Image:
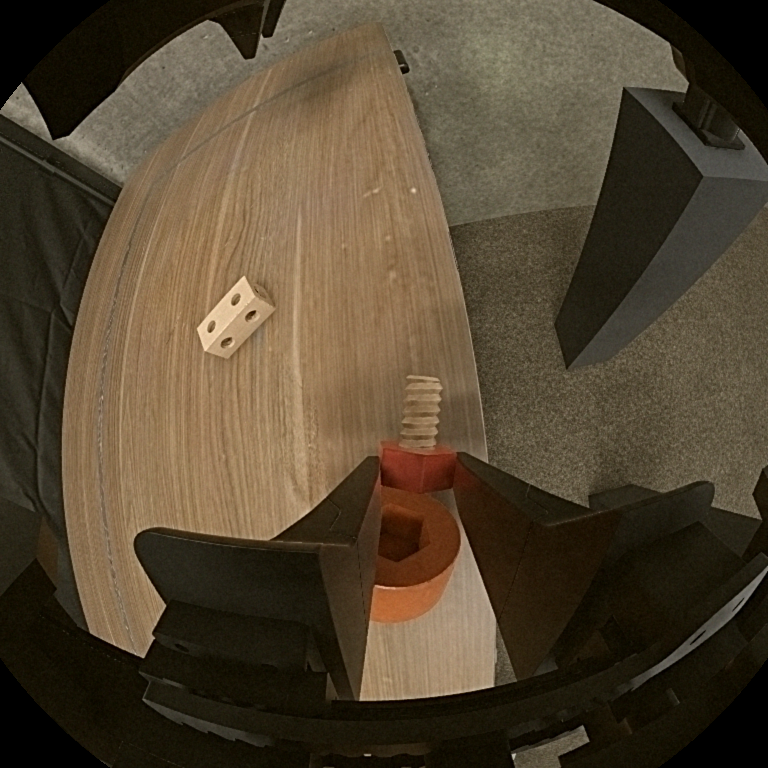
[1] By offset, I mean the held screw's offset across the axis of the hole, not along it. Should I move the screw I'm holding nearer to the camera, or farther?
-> I should move it farther.
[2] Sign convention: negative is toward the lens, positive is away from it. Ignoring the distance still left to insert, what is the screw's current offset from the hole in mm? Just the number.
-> -5.7
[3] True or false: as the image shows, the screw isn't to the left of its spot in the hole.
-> True
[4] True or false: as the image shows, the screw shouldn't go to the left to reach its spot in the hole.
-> False
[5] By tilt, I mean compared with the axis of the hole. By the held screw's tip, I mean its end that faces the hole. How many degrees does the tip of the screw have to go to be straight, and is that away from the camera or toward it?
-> 25°, away from the camera
